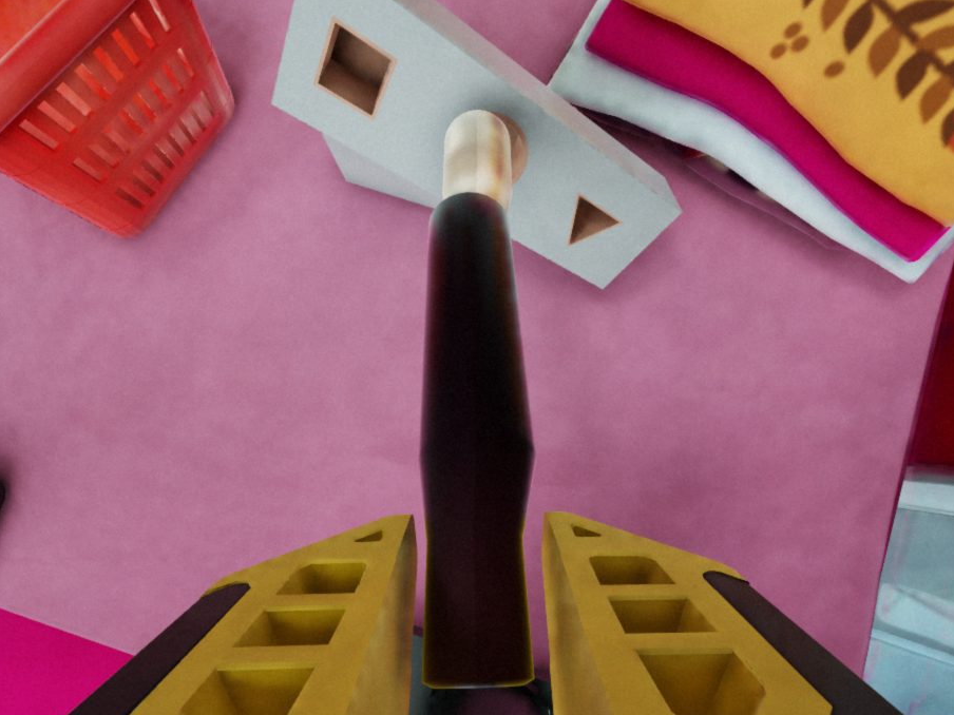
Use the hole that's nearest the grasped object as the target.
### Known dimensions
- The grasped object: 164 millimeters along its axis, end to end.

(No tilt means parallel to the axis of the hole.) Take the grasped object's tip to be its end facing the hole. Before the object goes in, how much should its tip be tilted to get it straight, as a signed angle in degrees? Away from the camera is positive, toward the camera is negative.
+2°
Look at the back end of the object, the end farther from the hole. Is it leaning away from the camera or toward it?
Away
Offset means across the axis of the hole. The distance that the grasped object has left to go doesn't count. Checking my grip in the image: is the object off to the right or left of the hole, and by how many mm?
Left, 4 mm
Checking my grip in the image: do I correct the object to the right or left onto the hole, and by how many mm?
Right, 4 mm
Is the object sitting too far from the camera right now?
No
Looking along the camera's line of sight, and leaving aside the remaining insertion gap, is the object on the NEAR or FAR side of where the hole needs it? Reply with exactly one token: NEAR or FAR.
NEAR
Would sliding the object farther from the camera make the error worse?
No
